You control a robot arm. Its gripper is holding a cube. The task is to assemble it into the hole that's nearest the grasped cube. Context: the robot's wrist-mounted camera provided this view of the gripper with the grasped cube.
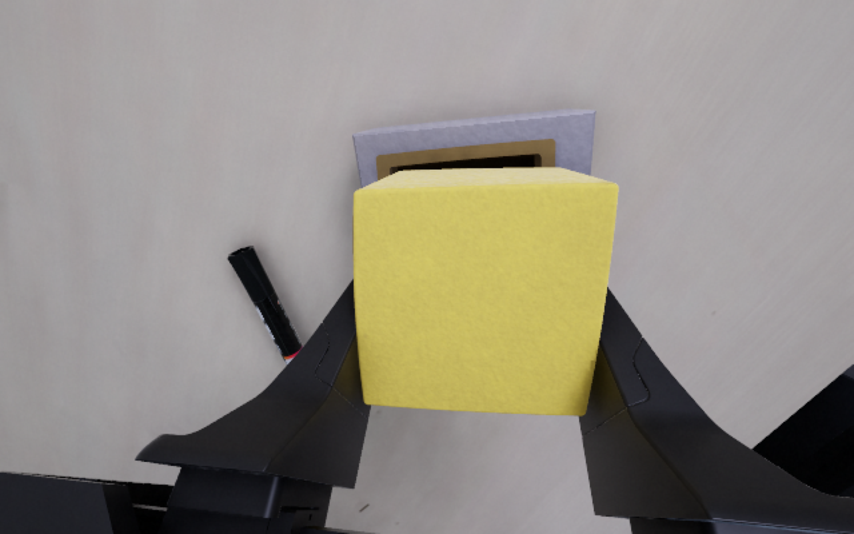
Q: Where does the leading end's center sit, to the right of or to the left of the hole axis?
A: right
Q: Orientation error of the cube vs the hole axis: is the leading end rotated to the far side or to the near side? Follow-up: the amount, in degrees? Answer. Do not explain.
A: far side, 5°
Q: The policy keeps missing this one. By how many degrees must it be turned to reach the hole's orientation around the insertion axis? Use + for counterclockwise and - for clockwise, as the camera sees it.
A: 3°
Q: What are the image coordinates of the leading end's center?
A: x=475, y=247
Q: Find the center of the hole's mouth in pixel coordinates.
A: x=466, y=232
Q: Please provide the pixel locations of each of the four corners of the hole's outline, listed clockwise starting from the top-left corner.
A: x=386, y=166, x=542, y=153, x=538, y=292, x=404, y=297
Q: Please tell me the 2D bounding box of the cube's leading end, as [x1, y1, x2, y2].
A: [394, 166, 564, 319]
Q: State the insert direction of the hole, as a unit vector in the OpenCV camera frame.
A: [0.11, -0.41, 0.91]
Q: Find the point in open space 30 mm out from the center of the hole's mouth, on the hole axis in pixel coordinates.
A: x=465, y=259
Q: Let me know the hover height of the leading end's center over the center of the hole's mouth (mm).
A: 16.7 mm
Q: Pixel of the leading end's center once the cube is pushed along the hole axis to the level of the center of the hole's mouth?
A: x=475, y=233
